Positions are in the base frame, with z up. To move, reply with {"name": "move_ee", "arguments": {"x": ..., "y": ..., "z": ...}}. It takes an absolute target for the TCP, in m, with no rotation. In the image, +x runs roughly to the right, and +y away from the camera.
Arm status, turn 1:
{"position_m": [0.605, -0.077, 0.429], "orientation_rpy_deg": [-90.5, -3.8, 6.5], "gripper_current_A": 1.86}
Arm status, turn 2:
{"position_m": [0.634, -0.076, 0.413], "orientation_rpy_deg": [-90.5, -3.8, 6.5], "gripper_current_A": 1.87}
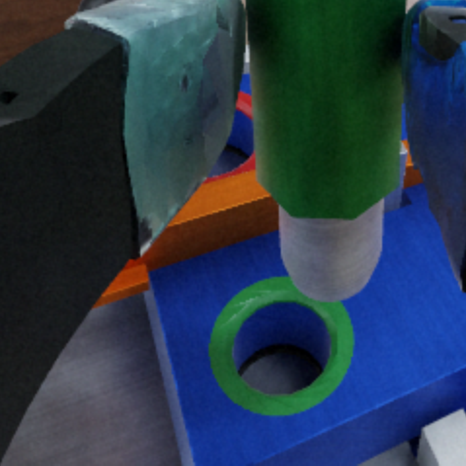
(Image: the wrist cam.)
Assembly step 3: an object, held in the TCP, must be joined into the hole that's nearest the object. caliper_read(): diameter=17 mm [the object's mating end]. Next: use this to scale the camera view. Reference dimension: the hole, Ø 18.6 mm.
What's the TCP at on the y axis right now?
-0.076 m
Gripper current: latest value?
1.87 A
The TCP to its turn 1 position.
{"name": "move_ee", "arguments": {"x": 0.605, "y": -0.077, "z": 0.429}}
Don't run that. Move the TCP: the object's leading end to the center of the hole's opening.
{"name": "move_ee", "arguments": {"x": 0.626, "y": -0.073, "z": 0.386}}
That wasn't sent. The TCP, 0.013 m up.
{"name": "move_ee", "arguments": {"x": 0.634, "y": -0.076, "z": 0.426}}
